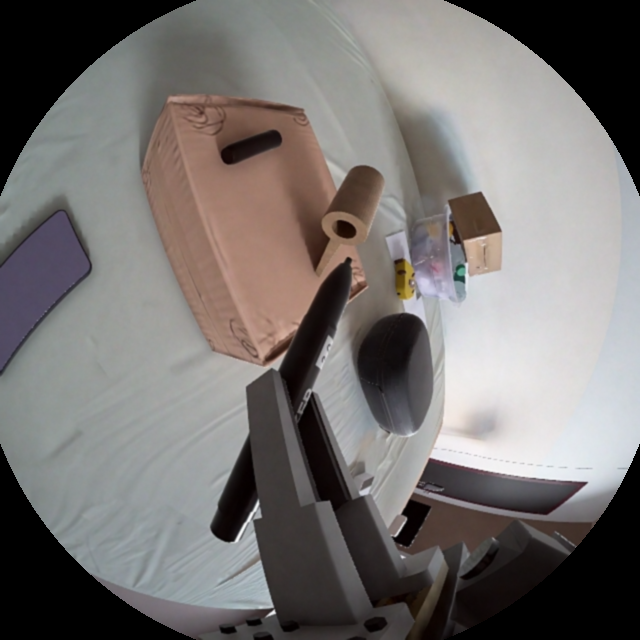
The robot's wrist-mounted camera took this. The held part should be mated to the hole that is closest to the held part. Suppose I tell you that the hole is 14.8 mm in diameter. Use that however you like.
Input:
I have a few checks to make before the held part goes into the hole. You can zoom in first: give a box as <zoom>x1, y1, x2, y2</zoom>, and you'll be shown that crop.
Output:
<zoom>280, 210, 460, 390</zoom>
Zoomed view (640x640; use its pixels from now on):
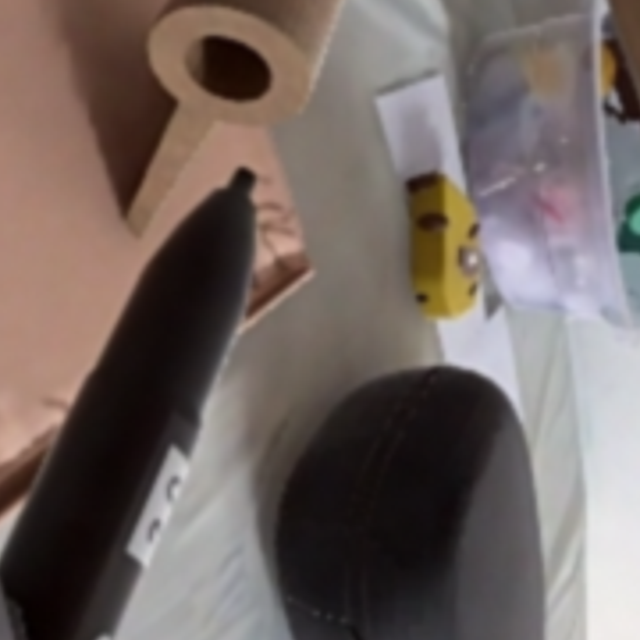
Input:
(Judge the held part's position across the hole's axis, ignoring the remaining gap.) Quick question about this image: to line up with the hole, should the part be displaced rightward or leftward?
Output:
It should be displaced leftward.
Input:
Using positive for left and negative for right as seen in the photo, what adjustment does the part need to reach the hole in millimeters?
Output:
+8.5 mm
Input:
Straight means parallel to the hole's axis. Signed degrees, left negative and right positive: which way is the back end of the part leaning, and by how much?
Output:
-2°
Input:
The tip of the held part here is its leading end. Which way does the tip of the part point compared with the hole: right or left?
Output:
Right
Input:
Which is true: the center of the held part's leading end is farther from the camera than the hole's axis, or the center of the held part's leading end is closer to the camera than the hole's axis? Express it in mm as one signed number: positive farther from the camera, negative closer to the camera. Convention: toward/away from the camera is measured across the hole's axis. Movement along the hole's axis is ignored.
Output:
-8.7
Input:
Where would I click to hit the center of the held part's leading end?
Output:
[249, 168]
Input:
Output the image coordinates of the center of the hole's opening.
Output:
[227, 69]
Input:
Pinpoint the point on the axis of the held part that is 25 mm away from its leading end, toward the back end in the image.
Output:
[183, 314]
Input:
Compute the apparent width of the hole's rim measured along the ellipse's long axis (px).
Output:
94
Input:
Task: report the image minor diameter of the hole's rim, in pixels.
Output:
60
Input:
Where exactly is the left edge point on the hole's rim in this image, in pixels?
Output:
[184, 52]
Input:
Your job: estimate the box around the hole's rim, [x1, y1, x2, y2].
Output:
[183, 35, 272, 102]
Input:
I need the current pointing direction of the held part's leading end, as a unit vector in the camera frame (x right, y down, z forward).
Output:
[0.38, -0.85, 0.37]
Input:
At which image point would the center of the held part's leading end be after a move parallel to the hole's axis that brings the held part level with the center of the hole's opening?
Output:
[292, 56]
